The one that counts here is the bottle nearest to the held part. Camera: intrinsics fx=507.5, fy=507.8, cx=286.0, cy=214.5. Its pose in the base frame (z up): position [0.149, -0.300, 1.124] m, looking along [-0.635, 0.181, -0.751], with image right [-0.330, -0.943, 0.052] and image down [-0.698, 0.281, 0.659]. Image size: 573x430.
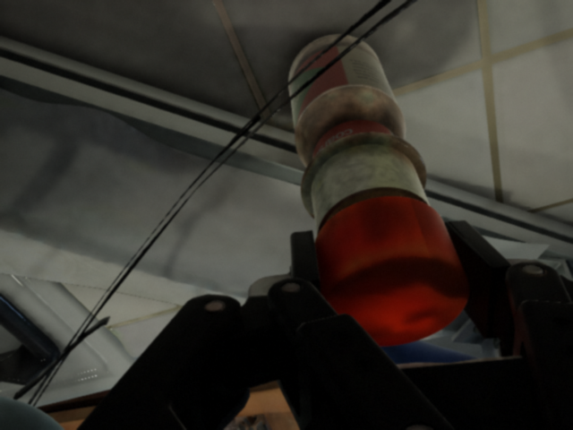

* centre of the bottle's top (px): (375,233)
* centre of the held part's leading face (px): (379,245)
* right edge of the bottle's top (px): (434,218)
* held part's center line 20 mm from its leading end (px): (392,294)
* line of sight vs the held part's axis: 48.5 degrees
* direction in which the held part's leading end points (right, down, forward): [-0.06, -0.68, 0.73]
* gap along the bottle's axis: 2.2 mm
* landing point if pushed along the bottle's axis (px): (377,240)
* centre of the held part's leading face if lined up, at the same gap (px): (377,237)
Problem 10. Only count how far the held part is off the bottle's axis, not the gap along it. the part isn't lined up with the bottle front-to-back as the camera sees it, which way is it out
back, away from the camera
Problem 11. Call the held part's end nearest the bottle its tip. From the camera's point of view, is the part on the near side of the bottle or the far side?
The far side.
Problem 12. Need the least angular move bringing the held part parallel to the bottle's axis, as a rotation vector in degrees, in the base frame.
[0, 2, 0]
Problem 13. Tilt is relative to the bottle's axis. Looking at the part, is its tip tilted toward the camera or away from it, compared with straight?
toward
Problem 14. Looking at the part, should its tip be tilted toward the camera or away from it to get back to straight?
away
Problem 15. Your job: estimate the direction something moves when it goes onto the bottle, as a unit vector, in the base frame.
[0.00, 0.00, -1.00]
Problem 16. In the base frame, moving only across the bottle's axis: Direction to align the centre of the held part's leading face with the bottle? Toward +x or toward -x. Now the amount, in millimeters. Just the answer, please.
+x, 3.5 mm
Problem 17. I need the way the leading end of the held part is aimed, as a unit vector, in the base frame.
[0.04, 0.00, -1.00]
